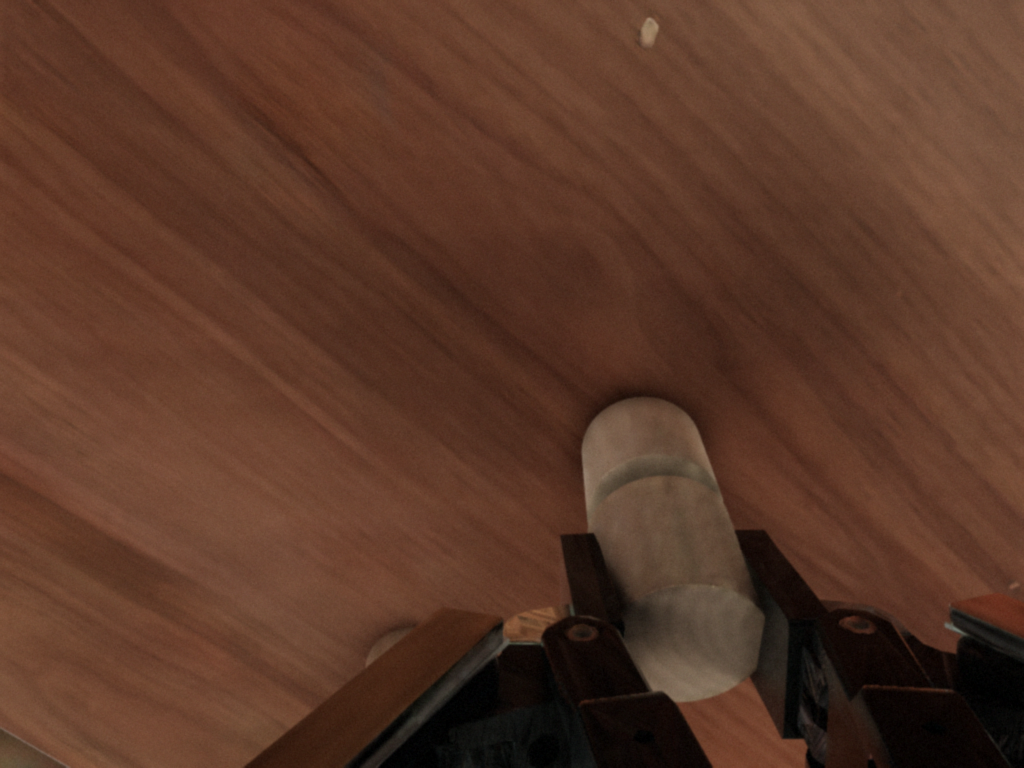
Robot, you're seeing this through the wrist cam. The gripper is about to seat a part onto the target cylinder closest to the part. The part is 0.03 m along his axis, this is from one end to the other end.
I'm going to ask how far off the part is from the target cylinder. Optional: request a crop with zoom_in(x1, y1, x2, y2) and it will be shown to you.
zoom_in(440, 380, 800, 740)
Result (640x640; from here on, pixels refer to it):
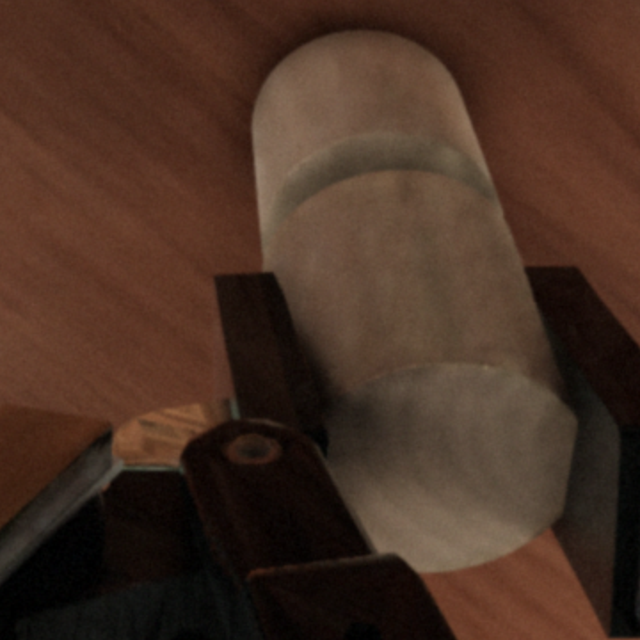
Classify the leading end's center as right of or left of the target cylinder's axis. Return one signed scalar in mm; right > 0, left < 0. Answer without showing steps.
-0.2
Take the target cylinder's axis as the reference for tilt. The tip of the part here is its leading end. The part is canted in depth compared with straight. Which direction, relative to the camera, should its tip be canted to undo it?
Away from the camera
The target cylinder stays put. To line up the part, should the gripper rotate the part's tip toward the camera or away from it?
Rotate the tip 6° away from the camera.
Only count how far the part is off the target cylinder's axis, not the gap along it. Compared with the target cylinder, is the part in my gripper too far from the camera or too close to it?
It's too close to the camera.
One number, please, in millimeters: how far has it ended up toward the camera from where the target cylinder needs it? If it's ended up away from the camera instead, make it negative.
+1.6 mm
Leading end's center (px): (387, 270)
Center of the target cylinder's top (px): (383, 240)
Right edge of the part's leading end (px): (513, 244)
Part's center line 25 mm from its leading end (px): (430, 433)
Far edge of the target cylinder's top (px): (404, 338)
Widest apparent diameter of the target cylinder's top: 245 px
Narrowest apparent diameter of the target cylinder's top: 205 px
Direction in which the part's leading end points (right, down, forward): [-0.02, -0.49, 0.87]
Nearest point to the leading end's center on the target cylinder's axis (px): (392, 281)
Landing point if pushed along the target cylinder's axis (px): (378, 229)
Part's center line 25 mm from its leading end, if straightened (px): (418, 414)
